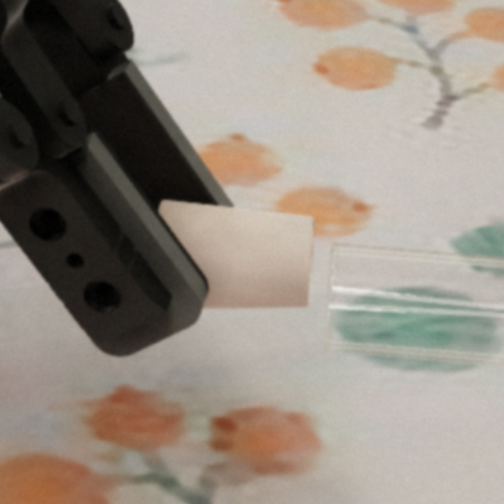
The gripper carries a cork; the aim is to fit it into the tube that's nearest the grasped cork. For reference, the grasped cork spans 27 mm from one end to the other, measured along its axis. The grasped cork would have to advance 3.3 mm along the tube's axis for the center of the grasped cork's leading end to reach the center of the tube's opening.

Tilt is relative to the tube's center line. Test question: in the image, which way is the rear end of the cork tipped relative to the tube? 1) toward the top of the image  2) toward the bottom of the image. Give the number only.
2

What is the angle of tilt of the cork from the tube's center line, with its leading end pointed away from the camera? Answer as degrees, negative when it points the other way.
-1

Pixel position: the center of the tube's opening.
[327, 297]

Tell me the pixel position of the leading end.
[312, 262]

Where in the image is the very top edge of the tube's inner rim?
[331, 248]

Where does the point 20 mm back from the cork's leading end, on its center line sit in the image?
[197, 256]

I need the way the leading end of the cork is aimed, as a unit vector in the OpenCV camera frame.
[0.99, 0.05, -0.11]

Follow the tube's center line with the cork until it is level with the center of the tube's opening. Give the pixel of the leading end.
[331, 263]

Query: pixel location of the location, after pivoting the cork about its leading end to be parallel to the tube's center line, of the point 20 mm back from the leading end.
[198, 252]

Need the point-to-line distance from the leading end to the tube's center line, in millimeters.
14 mm
